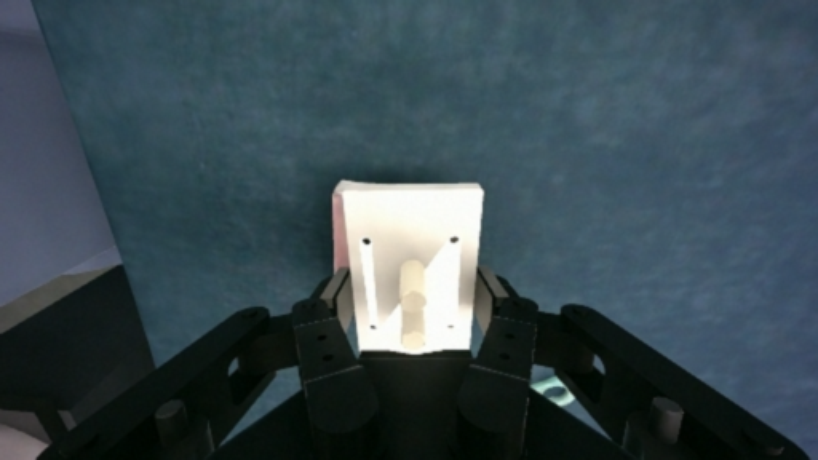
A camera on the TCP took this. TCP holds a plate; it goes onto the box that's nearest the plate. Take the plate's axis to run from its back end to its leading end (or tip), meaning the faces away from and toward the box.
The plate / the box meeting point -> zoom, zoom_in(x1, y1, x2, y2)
zoom_in(250, 140, 560, 450)
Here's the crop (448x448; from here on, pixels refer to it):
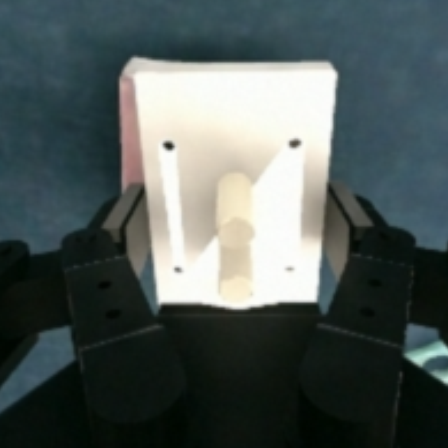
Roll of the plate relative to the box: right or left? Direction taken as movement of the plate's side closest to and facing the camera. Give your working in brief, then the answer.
Across its leading end, its midline runs from (153, 198) to (319, 197)
Matched to the box, that would run from (152, 191) to (318, 204)
So it's rolled about 6° left
So: Left
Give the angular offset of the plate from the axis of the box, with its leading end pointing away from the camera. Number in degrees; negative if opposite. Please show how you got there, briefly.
Leading end at (236, 198)
30 mm back along its center line: (237, 254)
If it were straight, that would be at (236, 255)
The difference has a component of 1.1 px toward the camera
At about 2.71 px/mm, that's 1.1 / 2.71 = 0.4 mm
Its back end leans asin(0.4 / 30) = 1° that way, so its leading end points away from the camera
So: 1
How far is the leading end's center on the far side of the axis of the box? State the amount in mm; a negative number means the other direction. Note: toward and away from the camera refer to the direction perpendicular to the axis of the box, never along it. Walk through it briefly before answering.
Leading end at (236, 198), box at (190, 175)
Gap along the axis ≈ 11.1 mm
Pushed straight on, it lands at (236, 181)
Its miss has a component of 1.9 px away from the camera
Scale that way ≈ 2.29 px/mm
Offset = 1.9 / 2.29 = 0.8 mm
So: 0.8
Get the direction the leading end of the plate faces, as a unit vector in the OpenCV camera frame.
[0.00, -0.41, 0.91]
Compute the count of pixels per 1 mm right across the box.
2.7
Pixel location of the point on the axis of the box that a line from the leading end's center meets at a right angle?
(187, 191)
